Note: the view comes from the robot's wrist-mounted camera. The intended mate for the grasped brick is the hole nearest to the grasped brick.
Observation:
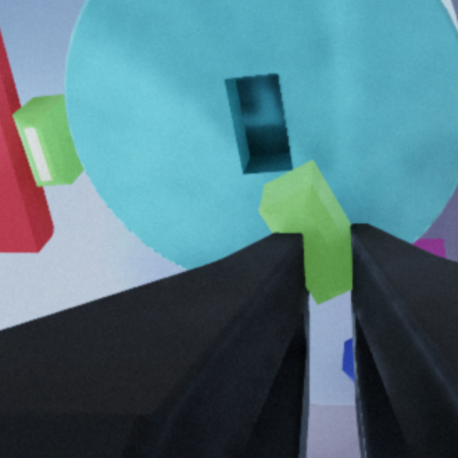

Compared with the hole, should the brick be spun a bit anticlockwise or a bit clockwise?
clockwise
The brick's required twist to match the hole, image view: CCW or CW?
CW
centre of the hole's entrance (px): [259, 125]
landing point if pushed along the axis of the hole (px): [324, 171]
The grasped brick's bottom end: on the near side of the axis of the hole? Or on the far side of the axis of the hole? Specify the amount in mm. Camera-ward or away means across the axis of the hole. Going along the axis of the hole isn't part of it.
4.7 mm to the far side
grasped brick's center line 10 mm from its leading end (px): [314, 248]
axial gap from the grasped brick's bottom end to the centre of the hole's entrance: 14.9 mm
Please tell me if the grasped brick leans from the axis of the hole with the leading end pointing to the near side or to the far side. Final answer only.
far side
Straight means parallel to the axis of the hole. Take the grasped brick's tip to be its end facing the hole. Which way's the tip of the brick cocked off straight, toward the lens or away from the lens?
Away
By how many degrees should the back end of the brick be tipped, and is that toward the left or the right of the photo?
2.6°, toward the left.
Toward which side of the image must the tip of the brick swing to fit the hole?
Right
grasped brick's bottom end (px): [315, 217]
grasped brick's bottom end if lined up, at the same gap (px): [242, 167]
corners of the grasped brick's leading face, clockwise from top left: [264, 184], [313, 159], [366, 249], [318, 272]
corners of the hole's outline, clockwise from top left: [224, 79], [277, 73], [293, 170], [242, 174]
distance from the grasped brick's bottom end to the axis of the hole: 13.0 mm
